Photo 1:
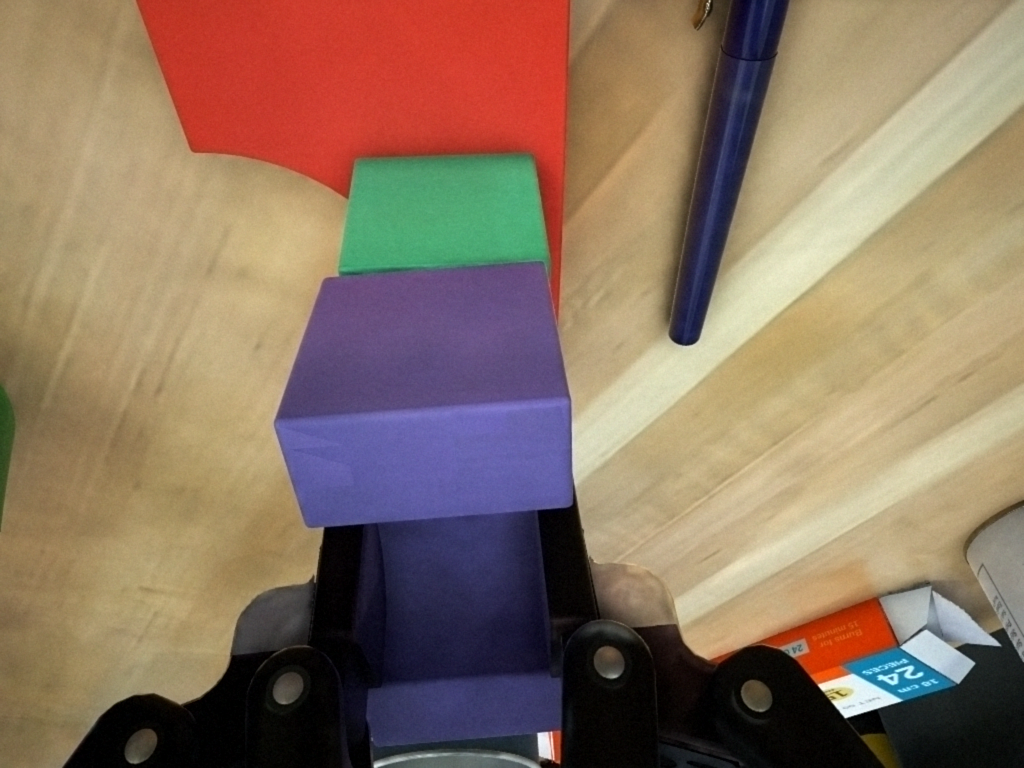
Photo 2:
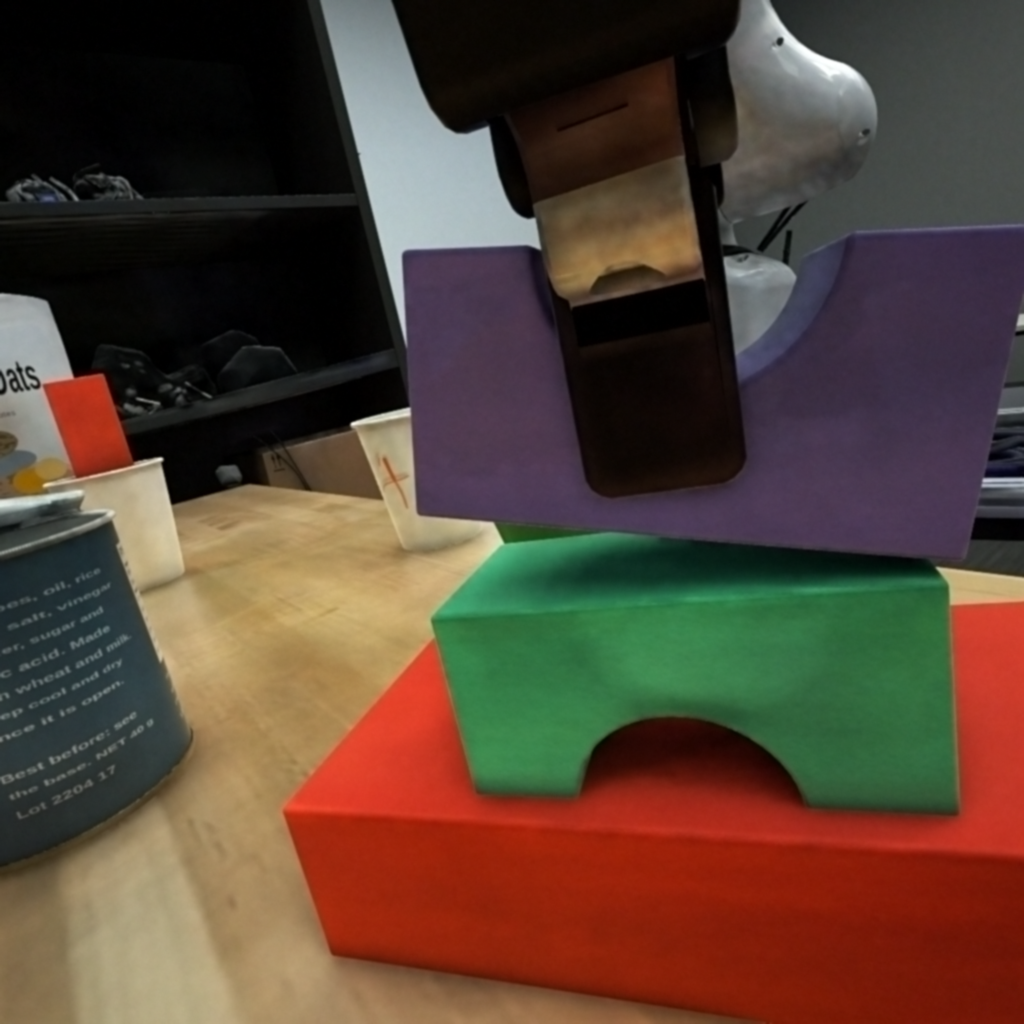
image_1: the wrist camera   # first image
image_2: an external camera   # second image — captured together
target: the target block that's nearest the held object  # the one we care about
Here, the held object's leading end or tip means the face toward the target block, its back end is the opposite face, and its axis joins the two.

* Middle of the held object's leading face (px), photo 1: [457, 442]
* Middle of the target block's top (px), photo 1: [459, 410]
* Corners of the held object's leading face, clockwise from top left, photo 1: [321, 275], [546, 257], [556, 564], [391, 578]
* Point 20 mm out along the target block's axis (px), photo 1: [459, 490]
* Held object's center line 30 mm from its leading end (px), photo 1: [457, 560]
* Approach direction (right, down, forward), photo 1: [-0.05, -0.73, 0.68]
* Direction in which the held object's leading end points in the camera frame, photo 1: [-0.06, -0.57, 0.82]
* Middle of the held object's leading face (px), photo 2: [666, 501]
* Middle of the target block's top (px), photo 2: [664, 556]
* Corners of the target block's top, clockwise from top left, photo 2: [496, 541], [884, 501], [958, 581], [425, 615]
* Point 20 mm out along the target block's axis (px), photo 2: [647, 443]
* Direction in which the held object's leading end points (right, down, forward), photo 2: [0.01, 0.95, 0.31]
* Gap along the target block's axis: 9.7 mm
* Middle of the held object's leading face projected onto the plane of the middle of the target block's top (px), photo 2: [674, 554]
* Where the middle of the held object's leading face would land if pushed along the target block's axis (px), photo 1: [457, 405]

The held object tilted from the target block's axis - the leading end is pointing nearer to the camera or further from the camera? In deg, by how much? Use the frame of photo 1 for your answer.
Further, 12°

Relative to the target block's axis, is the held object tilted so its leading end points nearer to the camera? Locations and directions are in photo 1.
No

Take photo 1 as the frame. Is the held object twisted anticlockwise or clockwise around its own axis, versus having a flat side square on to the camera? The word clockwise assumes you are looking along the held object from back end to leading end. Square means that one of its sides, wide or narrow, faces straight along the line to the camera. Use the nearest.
Anticlockwise

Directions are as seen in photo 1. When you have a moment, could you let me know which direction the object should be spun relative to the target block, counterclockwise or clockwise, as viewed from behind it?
Clockwise

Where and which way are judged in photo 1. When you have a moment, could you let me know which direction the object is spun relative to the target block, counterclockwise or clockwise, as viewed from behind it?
Counterclockwise

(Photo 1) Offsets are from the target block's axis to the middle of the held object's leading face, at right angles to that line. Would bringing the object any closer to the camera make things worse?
Yes

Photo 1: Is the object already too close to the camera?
Yes
